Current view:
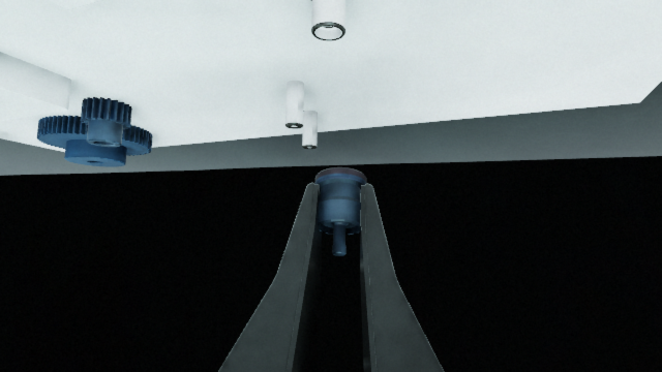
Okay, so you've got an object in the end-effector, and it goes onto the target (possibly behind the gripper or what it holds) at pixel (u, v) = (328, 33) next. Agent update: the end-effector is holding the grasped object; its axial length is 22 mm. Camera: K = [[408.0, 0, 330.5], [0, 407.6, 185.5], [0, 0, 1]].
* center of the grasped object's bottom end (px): (340, 177)
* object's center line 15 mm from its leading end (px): (339, 229)
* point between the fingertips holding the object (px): (343, 196)
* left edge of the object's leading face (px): (315, 176)
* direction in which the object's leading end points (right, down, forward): [0.03, -0.92, 0.39]
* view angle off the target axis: 62 deg
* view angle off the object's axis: 66 deg
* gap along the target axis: 32.9 mm
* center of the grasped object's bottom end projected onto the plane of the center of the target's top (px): (342, 64)
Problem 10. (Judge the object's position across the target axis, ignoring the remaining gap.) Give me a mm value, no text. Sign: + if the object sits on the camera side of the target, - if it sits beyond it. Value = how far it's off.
-17.9
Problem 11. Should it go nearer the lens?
Yes
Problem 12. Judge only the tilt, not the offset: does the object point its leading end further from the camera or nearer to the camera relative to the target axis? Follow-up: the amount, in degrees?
16 deg further
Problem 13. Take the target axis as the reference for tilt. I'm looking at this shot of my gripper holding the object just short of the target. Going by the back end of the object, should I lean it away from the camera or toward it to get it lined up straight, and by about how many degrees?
Away from the camera, 16°
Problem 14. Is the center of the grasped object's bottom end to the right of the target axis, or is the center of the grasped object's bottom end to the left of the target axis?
right
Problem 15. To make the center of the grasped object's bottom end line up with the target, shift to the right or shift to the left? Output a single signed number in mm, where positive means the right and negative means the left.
-3.9
